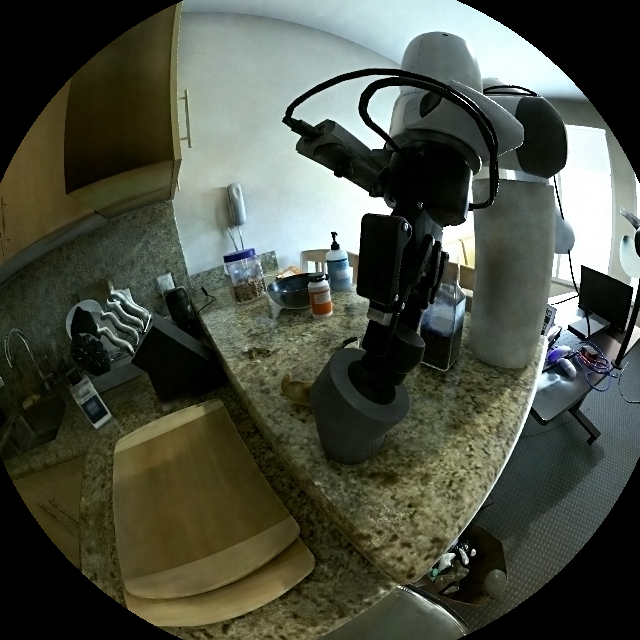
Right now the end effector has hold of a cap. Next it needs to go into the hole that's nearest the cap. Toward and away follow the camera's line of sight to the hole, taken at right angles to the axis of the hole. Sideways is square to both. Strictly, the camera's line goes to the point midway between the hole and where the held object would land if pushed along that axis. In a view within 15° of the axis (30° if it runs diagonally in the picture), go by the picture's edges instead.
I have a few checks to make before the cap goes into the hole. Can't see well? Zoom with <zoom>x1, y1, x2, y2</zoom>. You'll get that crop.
<zoom>350, 300, 490, 440</zoom>
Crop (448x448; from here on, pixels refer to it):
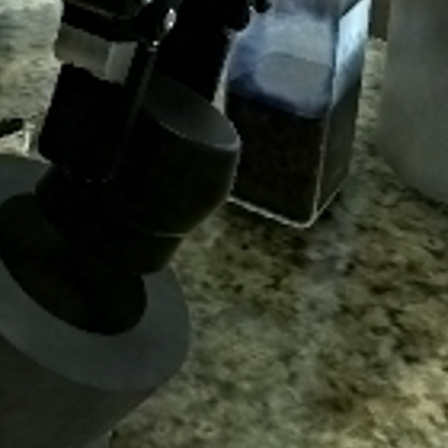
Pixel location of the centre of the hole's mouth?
(72, 260)
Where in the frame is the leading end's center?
(105, 219)
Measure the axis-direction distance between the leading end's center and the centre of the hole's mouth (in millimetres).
17
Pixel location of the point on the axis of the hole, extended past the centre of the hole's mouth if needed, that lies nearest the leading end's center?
(103, 223)
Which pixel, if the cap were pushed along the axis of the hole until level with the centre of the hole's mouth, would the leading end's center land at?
(74, 255)
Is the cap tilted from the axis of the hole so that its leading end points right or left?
Right
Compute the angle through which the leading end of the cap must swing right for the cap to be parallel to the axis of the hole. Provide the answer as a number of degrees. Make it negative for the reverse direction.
-6
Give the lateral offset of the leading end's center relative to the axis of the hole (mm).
3
